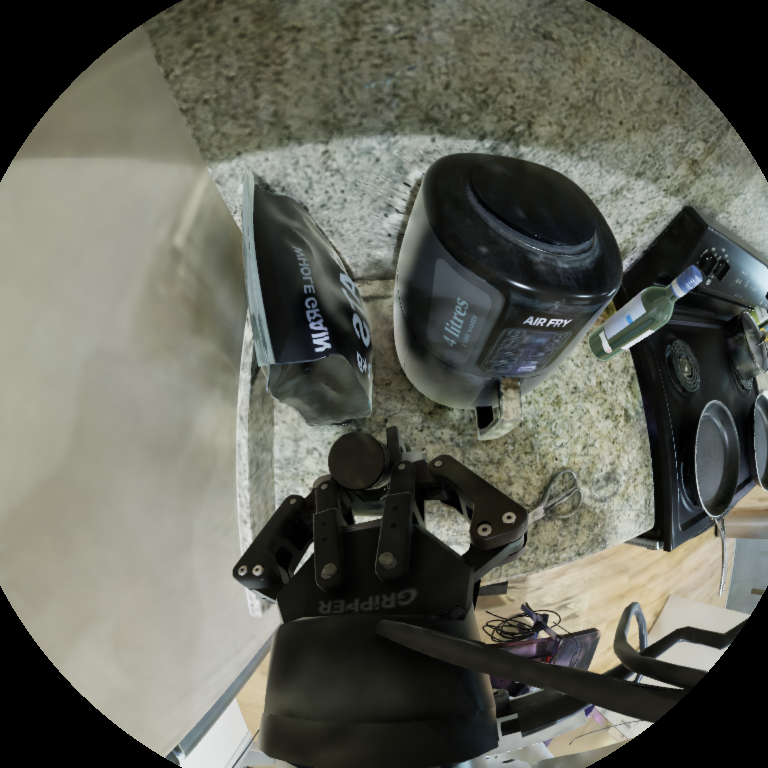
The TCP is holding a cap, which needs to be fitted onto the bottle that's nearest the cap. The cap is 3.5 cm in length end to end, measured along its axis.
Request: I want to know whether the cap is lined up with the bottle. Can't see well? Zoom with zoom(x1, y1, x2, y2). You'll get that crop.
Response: zoom(310, 380, 440, 510)
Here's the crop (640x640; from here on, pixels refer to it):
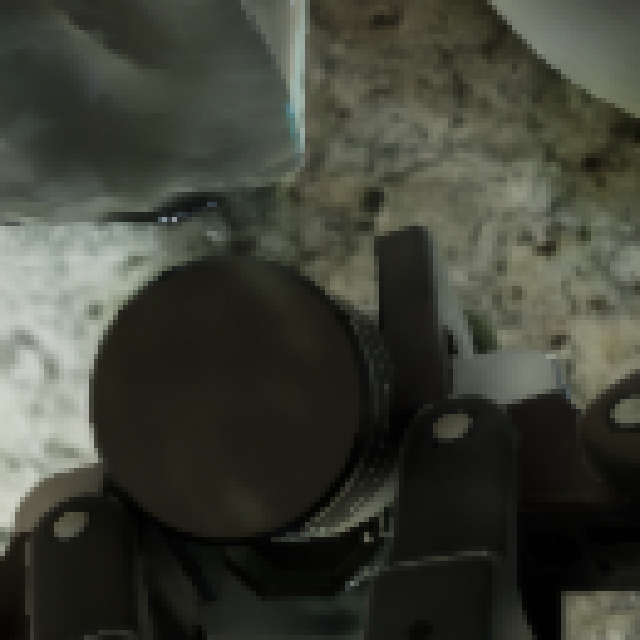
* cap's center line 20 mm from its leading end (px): (262, 406)
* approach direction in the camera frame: [0.01, 0.28, 0.96]

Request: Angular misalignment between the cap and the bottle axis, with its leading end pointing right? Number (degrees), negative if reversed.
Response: 10

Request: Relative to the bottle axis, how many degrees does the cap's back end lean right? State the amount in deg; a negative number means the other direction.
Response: -10

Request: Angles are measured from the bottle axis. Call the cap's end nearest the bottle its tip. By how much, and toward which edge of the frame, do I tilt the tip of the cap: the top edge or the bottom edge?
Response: 2° toward the top edge

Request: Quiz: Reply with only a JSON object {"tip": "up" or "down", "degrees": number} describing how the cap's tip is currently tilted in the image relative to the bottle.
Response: {"tip": "down", "degrees": 2}
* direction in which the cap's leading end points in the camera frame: [0.19, 0.31, 0.93]
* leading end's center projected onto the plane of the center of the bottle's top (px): (310, 417)
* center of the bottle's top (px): (292, 511)
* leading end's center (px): (304, 415)

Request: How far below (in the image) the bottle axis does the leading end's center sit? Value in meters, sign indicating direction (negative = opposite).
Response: -0.0130
